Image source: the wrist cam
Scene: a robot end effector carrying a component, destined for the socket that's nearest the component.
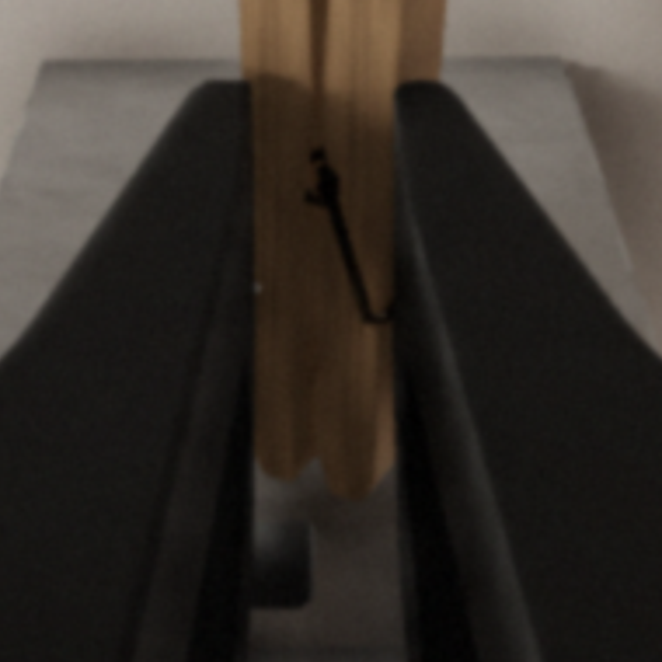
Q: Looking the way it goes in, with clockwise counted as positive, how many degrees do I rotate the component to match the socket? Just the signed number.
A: -26.8

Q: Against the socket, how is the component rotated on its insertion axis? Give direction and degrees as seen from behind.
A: Clockwise 26.8°

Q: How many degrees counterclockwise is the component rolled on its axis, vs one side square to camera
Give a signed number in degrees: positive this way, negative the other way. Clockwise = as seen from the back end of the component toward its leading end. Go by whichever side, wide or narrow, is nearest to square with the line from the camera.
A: -25.4

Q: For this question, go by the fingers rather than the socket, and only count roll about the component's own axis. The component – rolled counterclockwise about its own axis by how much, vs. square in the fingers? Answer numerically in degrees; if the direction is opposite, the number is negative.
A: -27.0

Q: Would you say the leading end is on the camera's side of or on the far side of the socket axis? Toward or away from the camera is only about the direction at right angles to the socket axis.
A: Far side

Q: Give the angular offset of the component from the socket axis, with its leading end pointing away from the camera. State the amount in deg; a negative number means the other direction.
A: -0.4

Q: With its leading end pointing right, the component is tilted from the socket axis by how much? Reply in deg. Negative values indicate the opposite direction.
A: -1.1

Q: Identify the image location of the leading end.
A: (334, 461)

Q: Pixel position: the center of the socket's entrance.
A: (226, 564)

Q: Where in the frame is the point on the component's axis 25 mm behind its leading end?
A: (343, 61)

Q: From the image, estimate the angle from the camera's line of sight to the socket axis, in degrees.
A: 55.3°

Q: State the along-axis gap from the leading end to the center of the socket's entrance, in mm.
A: 2.5 mm

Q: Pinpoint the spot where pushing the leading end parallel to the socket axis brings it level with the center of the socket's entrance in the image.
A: (334, 499)
